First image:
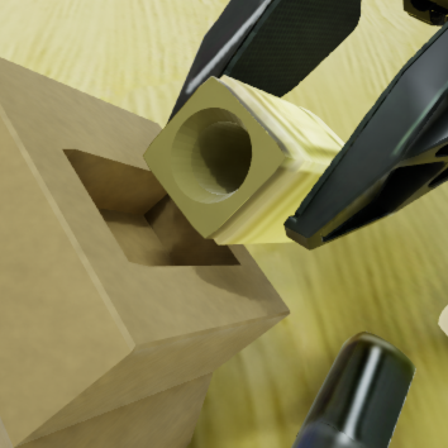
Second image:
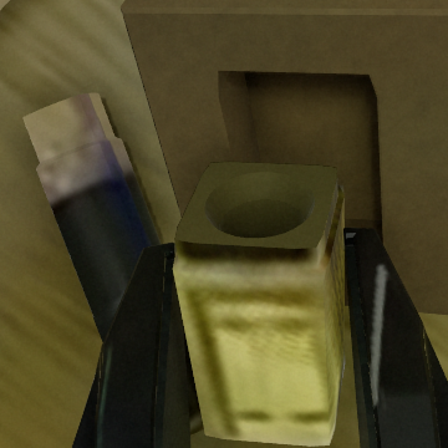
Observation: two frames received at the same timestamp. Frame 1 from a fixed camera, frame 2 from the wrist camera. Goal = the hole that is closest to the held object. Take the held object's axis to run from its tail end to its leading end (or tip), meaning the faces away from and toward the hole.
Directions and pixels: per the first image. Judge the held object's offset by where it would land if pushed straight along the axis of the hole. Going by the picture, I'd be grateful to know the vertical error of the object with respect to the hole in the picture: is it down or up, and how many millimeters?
Down, 7 mm

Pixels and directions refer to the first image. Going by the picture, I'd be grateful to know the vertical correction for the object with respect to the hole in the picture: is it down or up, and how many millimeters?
Up, 7 mm

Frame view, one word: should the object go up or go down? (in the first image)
up

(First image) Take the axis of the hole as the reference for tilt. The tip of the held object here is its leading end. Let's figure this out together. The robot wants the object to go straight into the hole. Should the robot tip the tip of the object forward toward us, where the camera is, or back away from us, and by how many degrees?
Forward toward us, 5 degrees.

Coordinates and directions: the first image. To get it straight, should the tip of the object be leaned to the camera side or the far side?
Lean it 5° to the camera side.

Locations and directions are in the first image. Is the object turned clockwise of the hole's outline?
Yes.

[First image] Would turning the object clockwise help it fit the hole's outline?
No.

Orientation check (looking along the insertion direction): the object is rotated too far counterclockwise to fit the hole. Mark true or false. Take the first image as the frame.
False

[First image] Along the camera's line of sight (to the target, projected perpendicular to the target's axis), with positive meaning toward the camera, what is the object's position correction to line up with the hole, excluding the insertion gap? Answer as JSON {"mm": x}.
{"mm": 8}

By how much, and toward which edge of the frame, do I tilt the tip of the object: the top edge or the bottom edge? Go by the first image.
6° toward the top edge

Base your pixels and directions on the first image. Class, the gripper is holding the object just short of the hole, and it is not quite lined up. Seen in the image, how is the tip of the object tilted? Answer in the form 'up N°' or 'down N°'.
down 6°

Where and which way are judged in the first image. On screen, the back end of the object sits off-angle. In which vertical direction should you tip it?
Down
